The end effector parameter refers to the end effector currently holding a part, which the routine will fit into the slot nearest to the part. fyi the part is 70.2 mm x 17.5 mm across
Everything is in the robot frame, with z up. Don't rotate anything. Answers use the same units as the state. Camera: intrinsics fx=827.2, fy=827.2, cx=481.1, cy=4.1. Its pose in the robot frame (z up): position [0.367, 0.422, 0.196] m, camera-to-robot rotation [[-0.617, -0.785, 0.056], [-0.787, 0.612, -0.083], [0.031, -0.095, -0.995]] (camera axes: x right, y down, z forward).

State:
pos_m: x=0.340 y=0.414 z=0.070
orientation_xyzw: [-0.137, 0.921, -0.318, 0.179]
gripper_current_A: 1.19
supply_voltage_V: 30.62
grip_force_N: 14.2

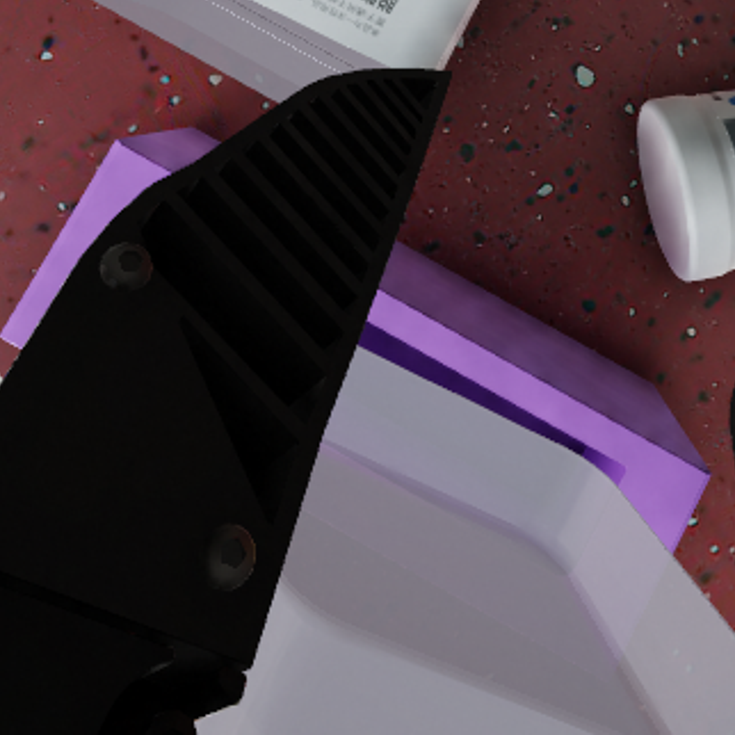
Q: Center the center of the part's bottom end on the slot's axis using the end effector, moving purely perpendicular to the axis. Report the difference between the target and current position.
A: x=-0.005 y=0.003 z=0.000
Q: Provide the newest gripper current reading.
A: 1.19 A
